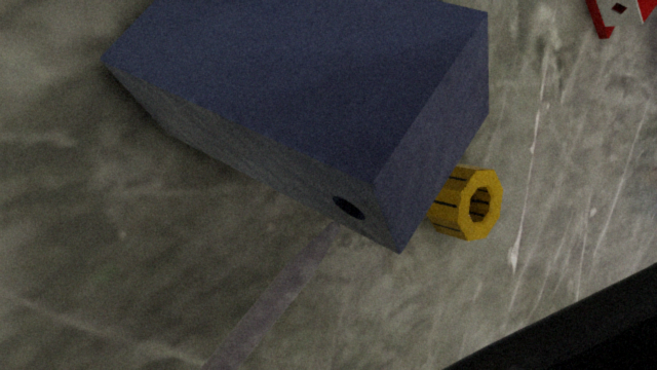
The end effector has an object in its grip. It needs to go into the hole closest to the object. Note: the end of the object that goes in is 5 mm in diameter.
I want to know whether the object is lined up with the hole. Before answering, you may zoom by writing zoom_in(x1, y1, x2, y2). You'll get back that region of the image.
zoom_in(230, 120, 480, 370)
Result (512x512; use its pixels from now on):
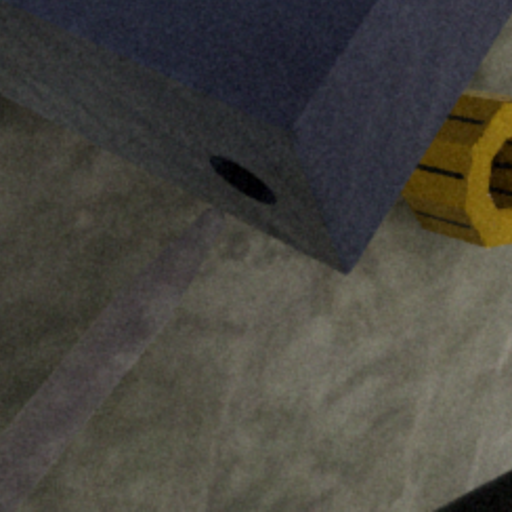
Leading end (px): [221, 211]
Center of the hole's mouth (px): [242, 180]
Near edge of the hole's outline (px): [249, 171]
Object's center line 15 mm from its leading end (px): [116, 338]
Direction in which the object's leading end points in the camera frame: [0.62, -0.73, 0.29]
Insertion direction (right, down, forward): [0.55, -0.78, 0.29]
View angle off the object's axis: 76°
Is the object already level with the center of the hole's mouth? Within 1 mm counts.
No
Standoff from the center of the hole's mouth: 0.004 m
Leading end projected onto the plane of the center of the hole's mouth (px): [245, 175]
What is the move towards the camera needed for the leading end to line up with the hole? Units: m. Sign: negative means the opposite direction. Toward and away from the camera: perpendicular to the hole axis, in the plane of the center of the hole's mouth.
-0.002
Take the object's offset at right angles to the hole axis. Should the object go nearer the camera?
No
